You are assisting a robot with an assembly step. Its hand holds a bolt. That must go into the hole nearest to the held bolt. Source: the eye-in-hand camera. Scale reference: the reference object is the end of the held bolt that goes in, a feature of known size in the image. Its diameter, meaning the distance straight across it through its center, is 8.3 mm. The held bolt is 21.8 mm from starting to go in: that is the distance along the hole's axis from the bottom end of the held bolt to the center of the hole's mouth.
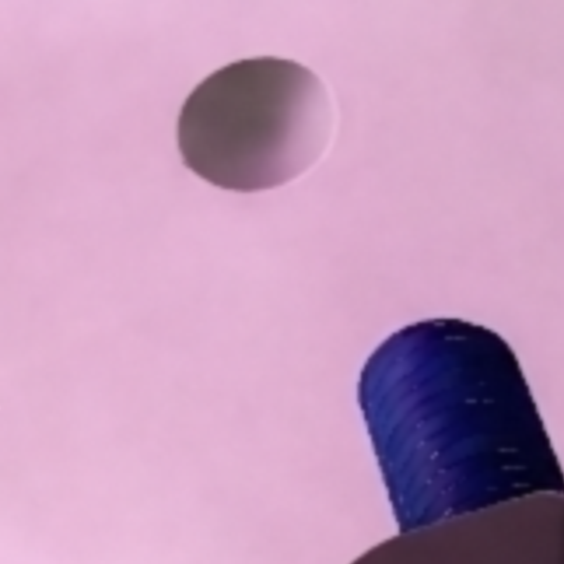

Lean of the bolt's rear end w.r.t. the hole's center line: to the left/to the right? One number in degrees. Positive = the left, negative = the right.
1
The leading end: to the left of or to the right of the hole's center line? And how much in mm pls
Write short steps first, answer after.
Leading end at (437,380), hole at (258,127)
Gap along the axis ≈ 21.8 mm
Pushed straight in, it lands at (341,131)
Its miss has a component of 76.6 px to the right
Scale that way ≈ 17.42 px/mm
Offset = 76.6 / 17.42 = 4.4 mm
Final answer: right, 4.4 mm
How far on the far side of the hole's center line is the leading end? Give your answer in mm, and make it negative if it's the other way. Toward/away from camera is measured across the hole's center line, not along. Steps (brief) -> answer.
Leading end at (437,380), hole at (258,127)
Gap along the axis ≈ 21.8 mm
Pushed straight in, it lands at (341,131)
Its miss has a component of 31.7 px further from the camera
Scale that way ≈ 14.07 px/mm
Offset = 31.7 / 14.07 = 2.3 mm
Final answer: 2.3
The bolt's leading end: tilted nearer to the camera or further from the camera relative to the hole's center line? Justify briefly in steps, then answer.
If it were straight, the bolt would be seen about 45° from end-on
It's seen about 38° from end-on
Its rear end leans 45 - 38 = 7° nearer to the camera, so its leading end points further from the camera
Final answer: further
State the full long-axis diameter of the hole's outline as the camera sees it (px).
159 px
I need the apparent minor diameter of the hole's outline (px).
127 px
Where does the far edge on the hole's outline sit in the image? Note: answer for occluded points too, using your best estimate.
(281,186)
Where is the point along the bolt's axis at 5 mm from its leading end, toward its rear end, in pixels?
(458,438)
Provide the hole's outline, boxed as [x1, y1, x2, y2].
[180, 60, 335, 190]
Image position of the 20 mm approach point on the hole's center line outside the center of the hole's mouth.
(336,356)
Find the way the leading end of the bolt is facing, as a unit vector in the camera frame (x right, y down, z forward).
[-0.23, -0.61, 0.76]
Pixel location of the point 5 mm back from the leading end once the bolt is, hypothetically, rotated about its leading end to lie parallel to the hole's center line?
(463,446)
